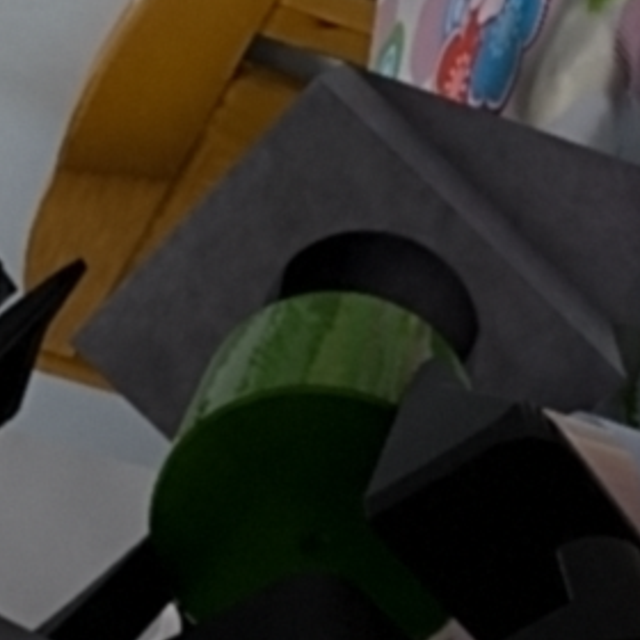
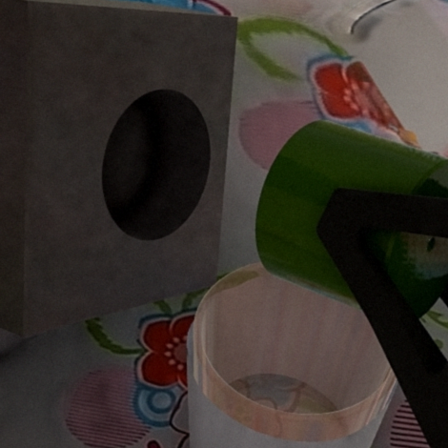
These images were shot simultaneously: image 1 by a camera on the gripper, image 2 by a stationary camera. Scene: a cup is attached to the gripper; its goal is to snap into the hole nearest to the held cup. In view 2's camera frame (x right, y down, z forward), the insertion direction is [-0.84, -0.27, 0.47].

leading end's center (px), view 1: (335, 424)
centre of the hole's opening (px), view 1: (368, 338)
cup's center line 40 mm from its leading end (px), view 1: (317, 525)
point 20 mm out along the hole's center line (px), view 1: (358, 365)
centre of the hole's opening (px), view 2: (159, 166)
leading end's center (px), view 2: (306, 201)
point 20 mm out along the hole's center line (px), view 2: (203, 178)
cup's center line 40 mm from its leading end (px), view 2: (415, 239)
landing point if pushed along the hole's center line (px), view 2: (164, 163)
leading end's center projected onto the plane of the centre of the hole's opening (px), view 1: (371, 329)

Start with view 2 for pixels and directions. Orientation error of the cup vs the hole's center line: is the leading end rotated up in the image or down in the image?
up

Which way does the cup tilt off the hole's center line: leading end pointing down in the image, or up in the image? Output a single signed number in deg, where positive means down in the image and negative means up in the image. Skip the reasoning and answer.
-4

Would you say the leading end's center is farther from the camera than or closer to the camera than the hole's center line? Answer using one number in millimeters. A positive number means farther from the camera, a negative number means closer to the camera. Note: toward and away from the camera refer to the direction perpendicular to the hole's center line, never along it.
2

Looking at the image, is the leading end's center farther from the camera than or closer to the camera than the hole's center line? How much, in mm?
farther, 2 mm

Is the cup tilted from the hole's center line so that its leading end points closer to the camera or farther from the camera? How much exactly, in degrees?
closer, 2°
